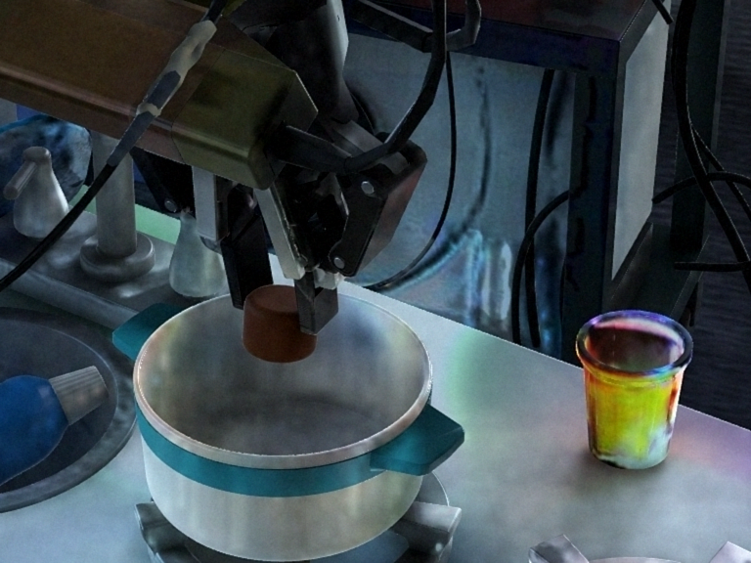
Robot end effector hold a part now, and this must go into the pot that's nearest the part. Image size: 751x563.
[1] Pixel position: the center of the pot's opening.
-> x=282, y=367
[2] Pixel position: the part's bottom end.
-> x=278, y=349
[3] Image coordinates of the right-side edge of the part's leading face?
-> x=313, y=350
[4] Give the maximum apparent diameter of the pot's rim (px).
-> 286 px
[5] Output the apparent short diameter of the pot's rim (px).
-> 165 px
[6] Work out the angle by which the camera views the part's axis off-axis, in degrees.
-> 62°
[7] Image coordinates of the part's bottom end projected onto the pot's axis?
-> x=282, y=348
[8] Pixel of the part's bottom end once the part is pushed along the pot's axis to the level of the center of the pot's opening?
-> x=279, y=368
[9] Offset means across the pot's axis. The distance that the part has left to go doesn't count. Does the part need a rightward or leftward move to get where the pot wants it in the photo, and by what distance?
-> Rightward, 1.5 mm
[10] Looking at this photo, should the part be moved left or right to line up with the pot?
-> It should be moved right.
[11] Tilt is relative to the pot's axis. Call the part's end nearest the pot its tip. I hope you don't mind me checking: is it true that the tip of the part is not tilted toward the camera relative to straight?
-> No
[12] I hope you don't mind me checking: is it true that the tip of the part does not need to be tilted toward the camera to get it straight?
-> Yes
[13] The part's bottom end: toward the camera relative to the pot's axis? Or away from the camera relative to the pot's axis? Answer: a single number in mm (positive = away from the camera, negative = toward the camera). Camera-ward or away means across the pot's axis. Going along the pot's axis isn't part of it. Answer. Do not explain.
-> -0.4
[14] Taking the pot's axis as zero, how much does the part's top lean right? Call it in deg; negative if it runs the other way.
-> +5
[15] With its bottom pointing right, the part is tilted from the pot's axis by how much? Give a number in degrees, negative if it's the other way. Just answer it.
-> -5
